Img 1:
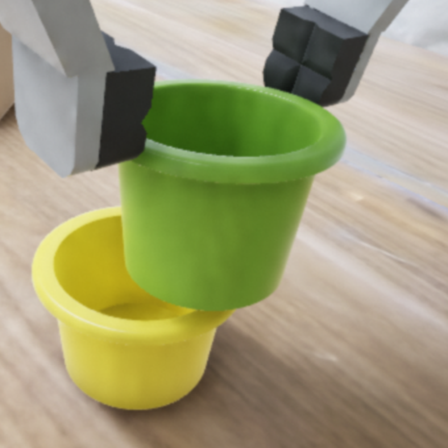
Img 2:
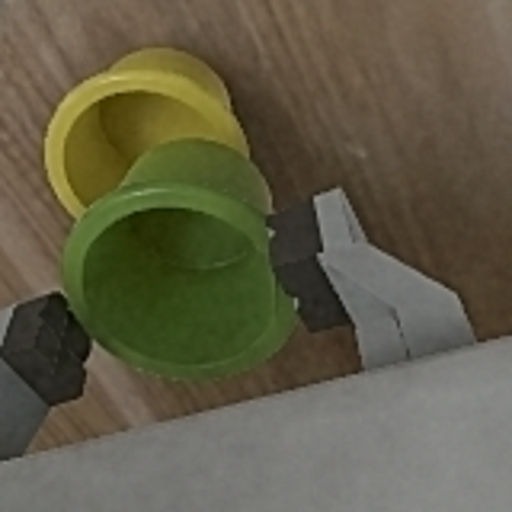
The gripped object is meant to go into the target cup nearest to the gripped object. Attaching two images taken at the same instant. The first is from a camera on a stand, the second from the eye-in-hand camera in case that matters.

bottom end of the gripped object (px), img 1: [204, 261]
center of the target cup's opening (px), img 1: [141, 259]
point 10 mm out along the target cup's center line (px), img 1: [143, 227]
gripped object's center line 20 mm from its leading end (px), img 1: [212, 187]
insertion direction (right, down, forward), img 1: [-0.09, 0.75, 0.66]
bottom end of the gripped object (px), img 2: [195, 205]
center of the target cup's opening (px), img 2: [143, 169]
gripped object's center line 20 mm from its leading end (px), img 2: [185, 248]
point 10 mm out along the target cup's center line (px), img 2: [137, 189]
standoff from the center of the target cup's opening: 4.1 mm
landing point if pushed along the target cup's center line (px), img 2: [196, 197]
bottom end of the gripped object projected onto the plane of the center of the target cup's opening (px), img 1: [202, 274]
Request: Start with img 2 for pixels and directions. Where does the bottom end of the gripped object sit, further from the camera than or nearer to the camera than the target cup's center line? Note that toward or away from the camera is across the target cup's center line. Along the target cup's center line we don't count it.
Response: further
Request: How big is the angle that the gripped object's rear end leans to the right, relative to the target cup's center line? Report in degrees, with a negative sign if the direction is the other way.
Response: -2
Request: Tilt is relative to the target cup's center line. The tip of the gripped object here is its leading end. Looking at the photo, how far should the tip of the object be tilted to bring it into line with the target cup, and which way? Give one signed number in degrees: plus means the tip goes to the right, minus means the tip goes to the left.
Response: -2°
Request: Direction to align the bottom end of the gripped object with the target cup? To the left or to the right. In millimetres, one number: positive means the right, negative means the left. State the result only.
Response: -15.5
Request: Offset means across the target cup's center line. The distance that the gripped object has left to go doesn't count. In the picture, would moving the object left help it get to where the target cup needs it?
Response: Yes
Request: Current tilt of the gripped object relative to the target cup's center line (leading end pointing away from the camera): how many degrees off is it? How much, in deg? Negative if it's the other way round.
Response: 3
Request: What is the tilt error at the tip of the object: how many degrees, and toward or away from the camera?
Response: 3° away from the camera
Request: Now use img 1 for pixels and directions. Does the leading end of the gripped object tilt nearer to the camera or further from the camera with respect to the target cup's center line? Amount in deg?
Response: 3° nearer
